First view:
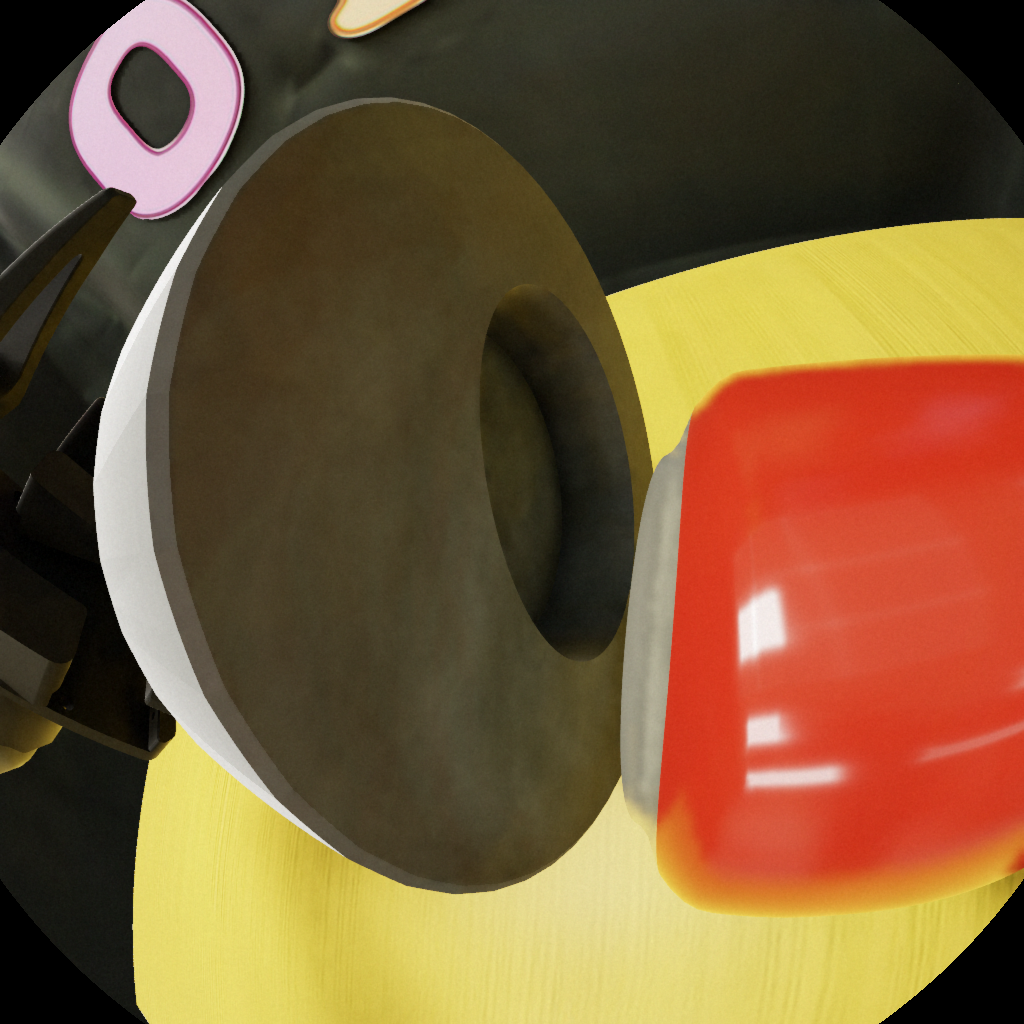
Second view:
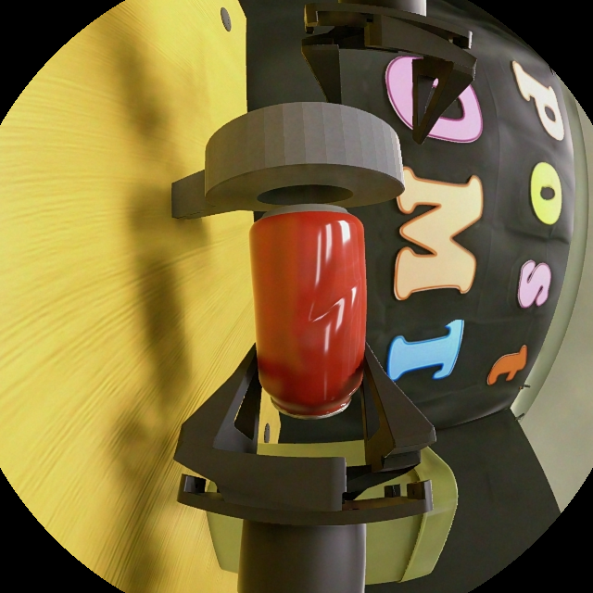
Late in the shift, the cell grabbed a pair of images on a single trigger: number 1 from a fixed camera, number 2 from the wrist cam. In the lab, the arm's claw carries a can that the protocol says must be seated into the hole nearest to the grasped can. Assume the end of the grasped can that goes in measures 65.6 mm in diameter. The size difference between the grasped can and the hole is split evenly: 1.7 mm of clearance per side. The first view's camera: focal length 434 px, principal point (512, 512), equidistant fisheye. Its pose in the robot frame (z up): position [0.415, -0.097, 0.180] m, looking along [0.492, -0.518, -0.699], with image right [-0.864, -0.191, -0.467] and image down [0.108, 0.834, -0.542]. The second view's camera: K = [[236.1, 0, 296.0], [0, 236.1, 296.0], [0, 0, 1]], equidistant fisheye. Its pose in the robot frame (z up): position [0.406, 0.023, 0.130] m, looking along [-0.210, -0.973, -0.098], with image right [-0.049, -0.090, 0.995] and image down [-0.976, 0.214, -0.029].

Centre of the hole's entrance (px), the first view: (585, 467)
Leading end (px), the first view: (673, 640)
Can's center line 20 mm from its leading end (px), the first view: (822, 641)
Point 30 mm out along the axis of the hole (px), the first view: (750, 443)
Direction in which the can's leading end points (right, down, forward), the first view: [-0.85, 0.05, 0.53]
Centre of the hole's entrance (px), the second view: (305, 196)
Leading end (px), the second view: (305, 213)
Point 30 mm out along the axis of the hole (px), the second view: (307, 237)
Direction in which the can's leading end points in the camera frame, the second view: [-0.04, -0.99, -0.14]
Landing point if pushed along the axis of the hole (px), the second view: (303, 185)
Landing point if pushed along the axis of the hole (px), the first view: (559, 640)

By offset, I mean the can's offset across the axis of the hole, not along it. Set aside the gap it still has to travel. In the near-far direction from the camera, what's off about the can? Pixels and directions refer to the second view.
It's too near the camera.

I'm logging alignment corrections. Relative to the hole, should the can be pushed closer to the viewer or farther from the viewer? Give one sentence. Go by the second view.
It should be pushed farther from the viewer.

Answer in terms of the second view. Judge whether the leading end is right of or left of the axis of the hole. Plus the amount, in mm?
0.5 mm left

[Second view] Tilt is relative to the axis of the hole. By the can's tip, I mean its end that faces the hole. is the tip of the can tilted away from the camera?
yes

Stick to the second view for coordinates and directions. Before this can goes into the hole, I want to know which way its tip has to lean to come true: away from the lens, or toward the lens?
Toward the lens

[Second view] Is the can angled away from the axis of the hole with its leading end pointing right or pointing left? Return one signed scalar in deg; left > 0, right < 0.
0

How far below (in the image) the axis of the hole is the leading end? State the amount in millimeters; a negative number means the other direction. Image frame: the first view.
27.6

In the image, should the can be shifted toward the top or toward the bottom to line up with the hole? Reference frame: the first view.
Toward the top

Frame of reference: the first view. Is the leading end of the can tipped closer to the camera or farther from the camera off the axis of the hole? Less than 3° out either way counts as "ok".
ok
